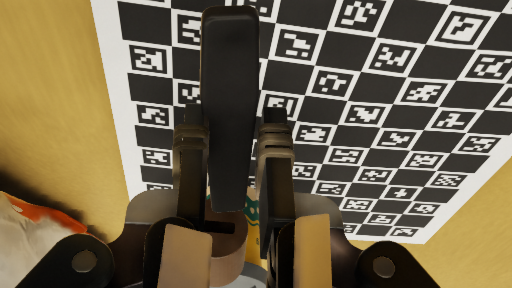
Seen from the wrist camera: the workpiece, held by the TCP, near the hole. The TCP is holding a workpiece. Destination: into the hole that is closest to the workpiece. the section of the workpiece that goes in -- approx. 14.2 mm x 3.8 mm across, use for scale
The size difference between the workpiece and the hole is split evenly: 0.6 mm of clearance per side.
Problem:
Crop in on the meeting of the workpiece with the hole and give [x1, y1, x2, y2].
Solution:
[170, 140, 290, 260]
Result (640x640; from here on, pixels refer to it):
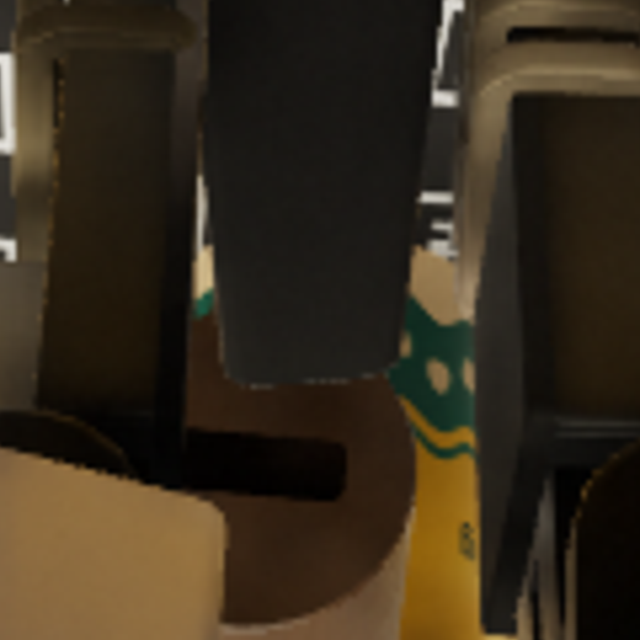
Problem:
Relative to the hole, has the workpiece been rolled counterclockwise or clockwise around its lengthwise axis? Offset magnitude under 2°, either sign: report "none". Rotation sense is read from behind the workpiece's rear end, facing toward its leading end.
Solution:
Counterclockwise
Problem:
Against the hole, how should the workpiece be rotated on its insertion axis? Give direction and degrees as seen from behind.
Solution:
Clockwise 12°
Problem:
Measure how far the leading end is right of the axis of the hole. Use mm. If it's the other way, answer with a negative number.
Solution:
5
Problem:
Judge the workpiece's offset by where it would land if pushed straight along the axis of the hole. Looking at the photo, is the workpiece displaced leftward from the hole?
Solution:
No
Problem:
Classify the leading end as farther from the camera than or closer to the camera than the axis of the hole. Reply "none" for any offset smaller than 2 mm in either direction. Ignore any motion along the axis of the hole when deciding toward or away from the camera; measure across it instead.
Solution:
none
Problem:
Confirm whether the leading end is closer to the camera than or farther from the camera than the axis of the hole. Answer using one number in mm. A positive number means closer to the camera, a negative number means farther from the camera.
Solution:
-1
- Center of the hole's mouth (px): [246, 463]
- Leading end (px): [313, 364]
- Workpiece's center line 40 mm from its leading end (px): [318, 86]
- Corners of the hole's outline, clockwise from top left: [150, 424], [349, 442], [343, 503], [142, 485]
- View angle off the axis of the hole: 22°
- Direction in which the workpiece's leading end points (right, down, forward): [-0.05, 0.52, 0.86]
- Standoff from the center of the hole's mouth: 17 mm
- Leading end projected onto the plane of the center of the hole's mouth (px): [309, 456]
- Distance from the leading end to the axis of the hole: 5 mm
